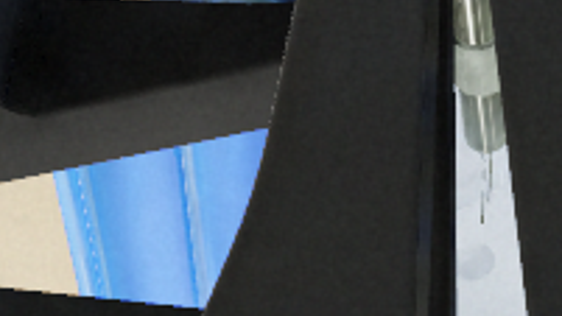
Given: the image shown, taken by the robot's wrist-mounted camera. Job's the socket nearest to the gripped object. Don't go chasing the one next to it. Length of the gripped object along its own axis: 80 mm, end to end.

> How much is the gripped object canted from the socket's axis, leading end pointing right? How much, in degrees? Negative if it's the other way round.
-1
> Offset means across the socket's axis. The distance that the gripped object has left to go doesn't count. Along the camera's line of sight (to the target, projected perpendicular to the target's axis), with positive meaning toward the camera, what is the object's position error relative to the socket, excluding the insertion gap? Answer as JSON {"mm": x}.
{"mm": -2.7}
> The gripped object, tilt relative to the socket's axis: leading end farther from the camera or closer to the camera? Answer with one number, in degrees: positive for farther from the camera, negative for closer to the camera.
+1
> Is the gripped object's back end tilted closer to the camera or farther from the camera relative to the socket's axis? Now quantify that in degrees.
Closer, 1°
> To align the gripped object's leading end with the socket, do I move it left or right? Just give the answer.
Left
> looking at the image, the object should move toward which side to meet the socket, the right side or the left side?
the left side
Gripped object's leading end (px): (485, 212)
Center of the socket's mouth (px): (472, 262)
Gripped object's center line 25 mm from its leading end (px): (467, 29)
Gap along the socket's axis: 2.9 mm
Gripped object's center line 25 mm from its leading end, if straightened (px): (458, 25)
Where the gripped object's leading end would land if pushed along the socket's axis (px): (488, 230)
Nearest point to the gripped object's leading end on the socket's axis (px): (469, 244)
